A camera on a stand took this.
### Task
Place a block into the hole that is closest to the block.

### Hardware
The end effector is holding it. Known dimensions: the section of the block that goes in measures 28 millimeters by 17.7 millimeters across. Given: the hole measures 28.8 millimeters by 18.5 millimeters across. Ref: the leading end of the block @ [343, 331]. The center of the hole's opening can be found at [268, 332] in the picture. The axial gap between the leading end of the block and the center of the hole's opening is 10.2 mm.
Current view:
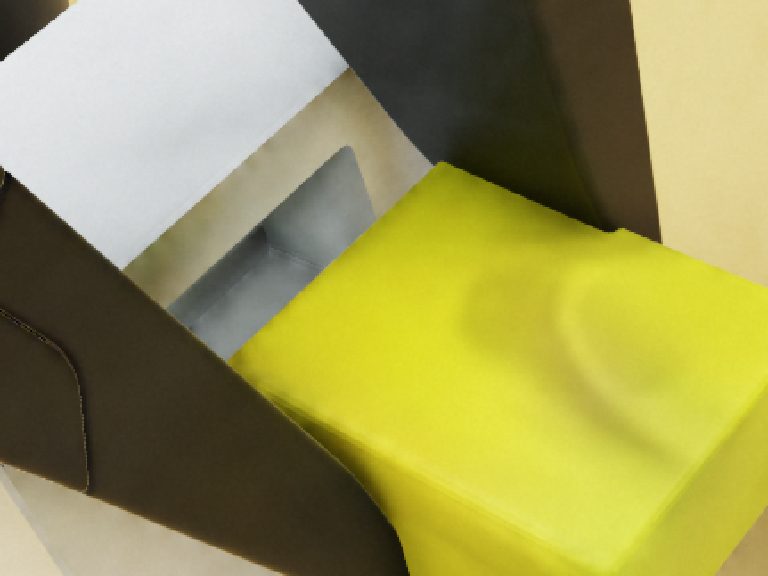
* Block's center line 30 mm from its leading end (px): [686, 507]
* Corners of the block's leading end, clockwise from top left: [206, 361], [446, 144], [456, 306], [240, 519]
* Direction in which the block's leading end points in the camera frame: [-0.77, -0.39, 0.51]
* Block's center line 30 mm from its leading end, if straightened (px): [663, 471]
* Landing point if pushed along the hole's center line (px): [256, 292]
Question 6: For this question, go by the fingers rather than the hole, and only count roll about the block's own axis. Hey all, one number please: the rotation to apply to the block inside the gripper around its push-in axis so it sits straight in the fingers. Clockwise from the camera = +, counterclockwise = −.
-16°
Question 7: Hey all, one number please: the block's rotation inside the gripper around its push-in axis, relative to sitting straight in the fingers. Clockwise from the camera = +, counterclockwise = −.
16°
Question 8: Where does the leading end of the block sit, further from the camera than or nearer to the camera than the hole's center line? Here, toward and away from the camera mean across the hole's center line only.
Nearer
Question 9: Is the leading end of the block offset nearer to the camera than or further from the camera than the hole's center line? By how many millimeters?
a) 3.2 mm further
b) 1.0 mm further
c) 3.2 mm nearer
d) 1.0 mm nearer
c
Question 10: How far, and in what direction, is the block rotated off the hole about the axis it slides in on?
6 degrees clockwise
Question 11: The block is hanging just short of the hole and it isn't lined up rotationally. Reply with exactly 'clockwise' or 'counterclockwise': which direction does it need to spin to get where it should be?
counterclockwise
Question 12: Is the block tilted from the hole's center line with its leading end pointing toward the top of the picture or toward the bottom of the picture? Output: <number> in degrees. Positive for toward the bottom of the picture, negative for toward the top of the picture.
-3
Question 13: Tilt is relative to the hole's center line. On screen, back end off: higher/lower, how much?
Lower, 3°
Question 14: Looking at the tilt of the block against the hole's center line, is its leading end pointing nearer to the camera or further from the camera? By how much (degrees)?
Nearer, 11°
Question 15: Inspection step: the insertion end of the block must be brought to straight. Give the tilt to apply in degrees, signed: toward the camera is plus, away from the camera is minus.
-11°
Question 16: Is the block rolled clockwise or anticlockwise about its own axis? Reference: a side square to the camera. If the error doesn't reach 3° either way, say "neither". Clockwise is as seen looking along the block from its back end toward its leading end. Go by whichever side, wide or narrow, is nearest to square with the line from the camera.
Clockwise
